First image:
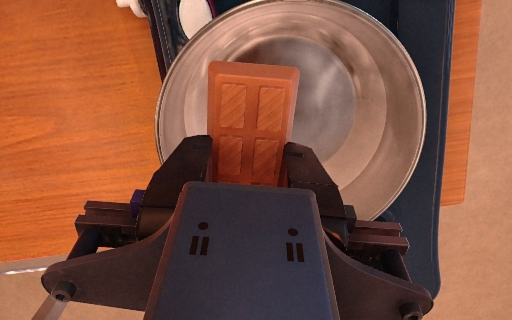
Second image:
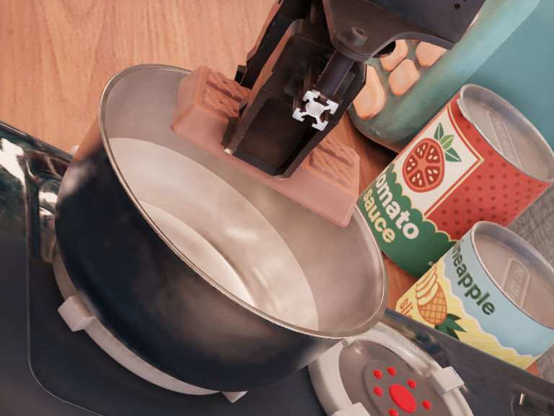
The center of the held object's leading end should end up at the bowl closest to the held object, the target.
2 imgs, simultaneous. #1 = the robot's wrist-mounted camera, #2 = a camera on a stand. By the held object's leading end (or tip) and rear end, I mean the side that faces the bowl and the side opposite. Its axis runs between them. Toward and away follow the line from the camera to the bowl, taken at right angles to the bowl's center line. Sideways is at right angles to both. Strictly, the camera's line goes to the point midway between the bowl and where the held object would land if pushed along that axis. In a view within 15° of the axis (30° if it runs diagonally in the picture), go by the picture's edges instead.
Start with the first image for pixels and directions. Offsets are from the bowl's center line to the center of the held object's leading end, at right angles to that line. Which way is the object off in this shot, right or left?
It's off to the left.
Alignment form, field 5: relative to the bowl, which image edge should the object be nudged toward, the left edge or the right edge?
Right edge
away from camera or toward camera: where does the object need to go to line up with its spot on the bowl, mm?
away from camera, 2.3 mm
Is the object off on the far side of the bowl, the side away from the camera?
No
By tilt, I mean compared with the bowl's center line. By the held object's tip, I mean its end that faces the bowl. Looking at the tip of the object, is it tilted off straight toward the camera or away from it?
Toward
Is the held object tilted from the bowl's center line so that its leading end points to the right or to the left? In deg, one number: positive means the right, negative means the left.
+1
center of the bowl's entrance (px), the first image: (289, 140)
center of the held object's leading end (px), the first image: (248, 143)
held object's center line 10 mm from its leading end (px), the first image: (247, 154)
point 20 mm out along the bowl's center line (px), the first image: (293, 158)
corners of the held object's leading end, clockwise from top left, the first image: (208, 59), (300, 67), (280, 211), (205, 205)
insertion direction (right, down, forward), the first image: [0.00, -0.40, 0.92]
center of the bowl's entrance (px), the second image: (250, 194)
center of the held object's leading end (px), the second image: (262, 153)
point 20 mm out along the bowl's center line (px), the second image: (287, 153)
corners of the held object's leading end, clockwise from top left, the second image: (180, 79), (347, 174), (345, 230), (168, 130)
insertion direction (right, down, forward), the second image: [-0.60, 0.65, 0.46]
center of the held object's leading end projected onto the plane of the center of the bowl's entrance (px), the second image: (252, 164)
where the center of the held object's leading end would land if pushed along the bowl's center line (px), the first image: (248, 139)
